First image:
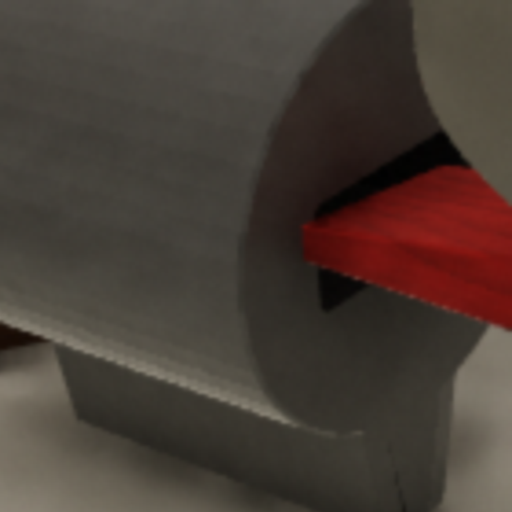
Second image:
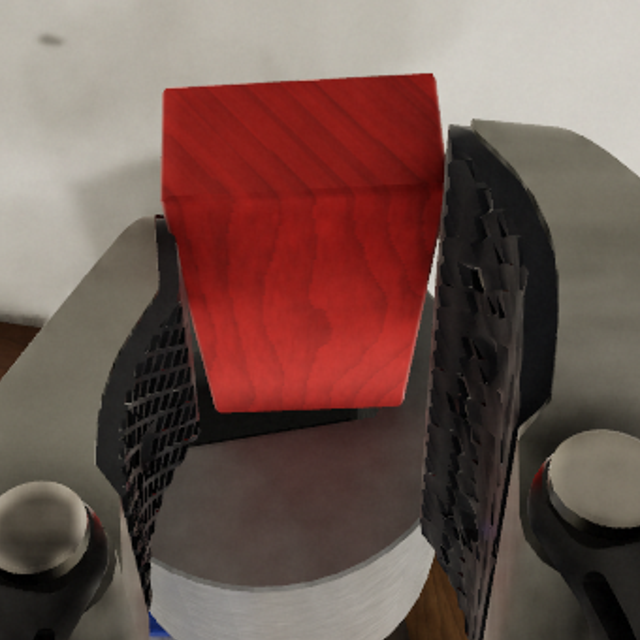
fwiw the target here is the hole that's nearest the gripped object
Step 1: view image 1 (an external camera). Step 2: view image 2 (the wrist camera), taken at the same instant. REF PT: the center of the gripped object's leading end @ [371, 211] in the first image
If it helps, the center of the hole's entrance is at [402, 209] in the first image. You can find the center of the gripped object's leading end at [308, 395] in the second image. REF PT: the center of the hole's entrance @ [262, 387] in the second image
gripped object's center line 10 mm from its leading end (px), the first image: [436, 226]
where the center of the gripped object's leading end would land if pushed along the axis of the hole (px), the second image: [308, 396]
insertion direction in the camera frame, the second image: [0.08, 0.50, 0.86]
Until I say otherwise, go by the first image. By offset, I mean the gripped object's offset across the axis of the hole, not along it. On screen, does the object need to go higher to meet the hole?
Yes
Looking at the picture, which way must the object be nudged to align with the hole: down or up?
Up
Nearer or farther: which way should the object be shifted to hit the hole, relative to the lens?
Farther
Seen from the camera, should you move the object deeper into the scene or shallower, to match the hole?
Deeper
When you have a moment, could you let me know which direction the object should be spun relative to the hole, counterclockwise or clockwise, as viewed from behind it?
Counterclockwise
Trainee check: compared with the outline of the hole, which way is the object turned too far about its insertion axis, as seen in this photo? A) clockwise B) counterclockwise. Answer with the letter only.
A
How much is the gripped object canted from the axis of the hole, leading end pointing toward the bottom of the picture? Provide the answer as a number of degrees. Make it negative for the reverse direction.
1
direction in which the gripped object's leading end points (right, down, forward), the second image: [0.08, 0.47, 0.88]
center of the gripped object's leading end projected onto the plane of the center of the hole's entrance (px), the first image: [367, 210]
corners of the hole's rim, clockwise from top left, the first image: [313, 208], [481, 105], [485, 211], [321, 316]
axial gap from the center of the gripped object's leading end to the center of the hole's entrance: 0.6 mm
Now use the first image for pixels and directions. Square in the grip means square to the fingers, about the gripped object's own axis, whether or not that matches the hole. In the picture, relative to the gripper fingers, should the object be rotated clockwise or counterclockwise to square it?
It should be rotated clockwise.
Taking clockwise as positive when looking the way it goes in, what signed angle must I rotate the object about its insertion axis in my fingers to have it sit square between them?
2°
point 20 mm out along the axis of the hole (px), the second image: [255, 326]
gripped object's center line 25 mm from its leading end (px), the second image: [306, 322]
